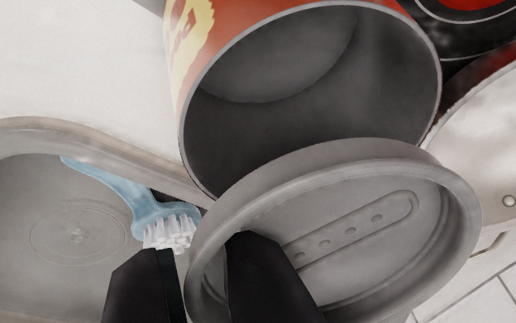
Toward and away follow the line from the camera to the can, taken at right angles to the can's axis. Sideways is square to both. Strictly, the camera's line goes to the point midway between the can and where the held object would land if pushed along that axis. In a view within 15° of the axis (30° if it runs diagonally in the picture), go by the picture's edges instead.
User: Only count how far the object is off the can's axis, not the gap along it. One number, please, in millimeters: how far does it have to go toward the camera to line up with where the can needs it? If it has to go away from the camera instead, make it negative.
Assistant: +12.3 mm

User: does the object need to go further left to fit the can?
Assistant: no

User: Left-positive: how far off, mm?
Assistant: 8.3 mm
